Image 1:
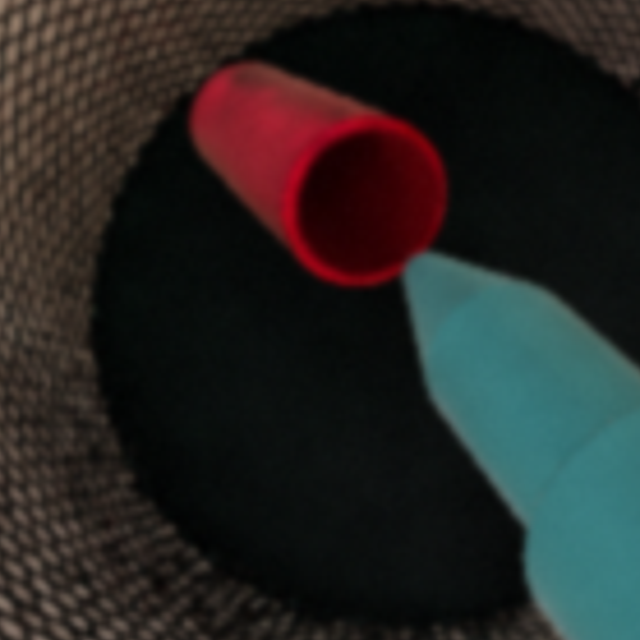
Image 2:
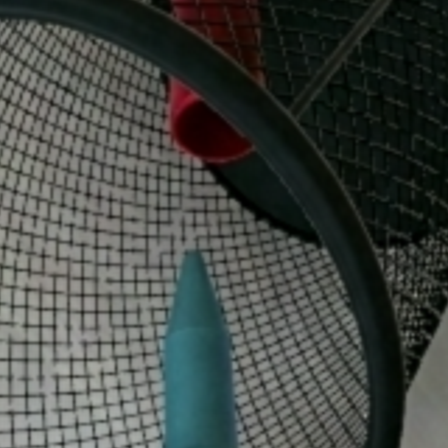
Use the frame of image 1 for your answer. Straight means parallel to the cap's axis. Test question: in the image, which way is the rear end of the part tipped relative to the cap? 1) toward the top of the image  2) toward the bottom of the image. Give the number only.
2
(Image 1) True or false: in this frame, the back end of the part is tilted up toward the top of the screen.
False
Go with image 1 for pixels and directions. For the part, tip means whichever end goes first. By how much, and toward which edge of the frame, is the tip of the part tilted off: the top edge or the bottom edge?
6.4° toward the top edge
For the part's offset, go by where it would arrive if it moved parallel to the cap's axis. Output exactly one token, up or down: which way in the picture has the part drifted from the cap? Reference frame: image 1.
up
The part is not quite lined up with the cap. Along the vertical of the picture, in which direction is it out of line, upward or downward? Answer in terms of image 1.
Upward
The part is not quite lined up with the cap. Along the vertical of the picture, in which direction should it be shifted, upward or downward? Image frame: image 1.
Downward
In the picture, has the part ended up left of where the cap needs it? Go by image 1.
Yes
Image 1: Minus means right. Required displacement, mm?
-4.5 mm
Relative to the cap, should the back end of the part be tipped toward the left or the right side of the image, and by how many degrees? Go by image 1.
Toward the right side, 2.0 degrees
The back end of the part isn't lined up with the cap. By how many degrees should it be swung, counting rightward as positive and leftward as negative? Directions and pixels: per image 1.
+2.0°
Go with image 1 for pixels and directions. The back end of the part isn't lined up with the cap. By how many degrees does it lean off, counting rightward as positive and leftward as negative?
-2.0°
